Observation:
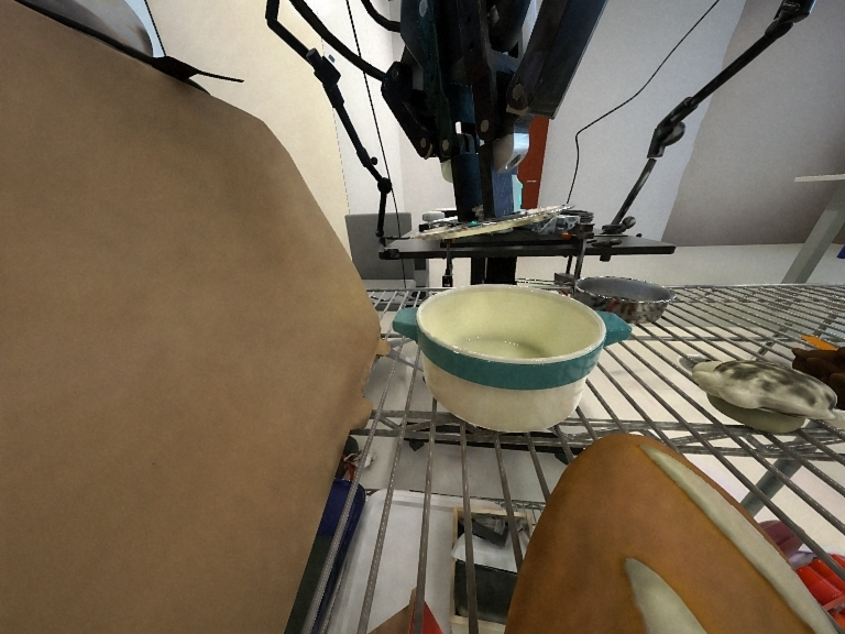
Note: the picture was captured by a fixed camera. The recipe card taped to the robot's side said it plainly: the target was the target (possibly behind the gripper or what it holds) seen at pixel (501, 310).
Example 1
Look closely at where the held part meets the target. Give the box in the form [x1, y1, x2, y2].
[310, 120, 650, 460]
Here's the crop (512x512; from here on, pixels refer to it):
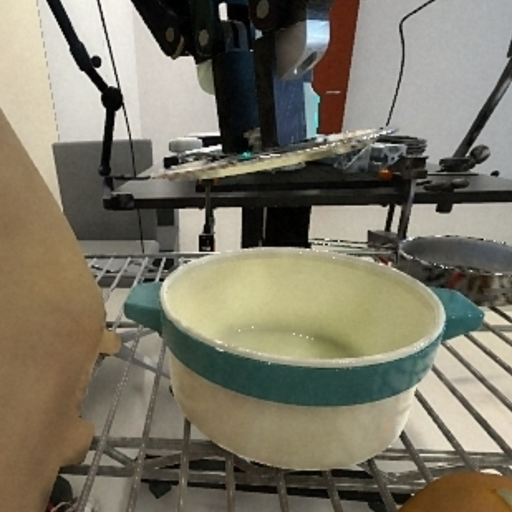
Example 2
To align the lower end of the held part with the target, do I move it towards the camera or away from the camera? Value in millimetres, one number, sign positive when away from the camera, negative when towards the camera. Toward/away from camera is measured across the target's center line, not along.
-1
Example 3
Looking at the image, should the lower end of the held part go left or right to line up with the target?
Right
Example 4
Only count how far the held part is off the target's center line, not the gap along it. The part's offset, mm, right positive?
-15 mm
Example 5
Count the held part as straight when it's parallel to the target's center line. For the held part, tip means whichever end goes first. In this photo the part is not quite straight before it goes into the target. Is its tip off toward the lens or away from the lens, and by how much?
Toward the lens, 2°
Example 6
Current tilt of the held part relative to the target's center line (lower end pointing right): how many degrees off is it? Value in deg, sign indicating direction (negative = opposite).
9
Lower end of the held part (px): (264, 161)
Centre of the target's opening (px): (288, 286)
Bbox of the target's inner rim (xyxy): [164, 247, 437, 359]
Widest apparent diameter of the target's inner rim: 274 px
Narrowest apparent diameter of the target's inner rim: 109 px
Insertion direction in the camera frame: [0.05, 0.90, 0.43]
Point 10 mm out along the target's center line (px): (290, 267)
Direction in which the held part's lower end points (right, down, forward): [0.19, 0.92, 0.35]
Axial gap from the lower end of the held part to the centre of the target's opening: 58 mm
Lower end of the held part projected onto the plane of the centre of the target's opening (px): (257, 283)
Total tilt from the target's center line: 9°
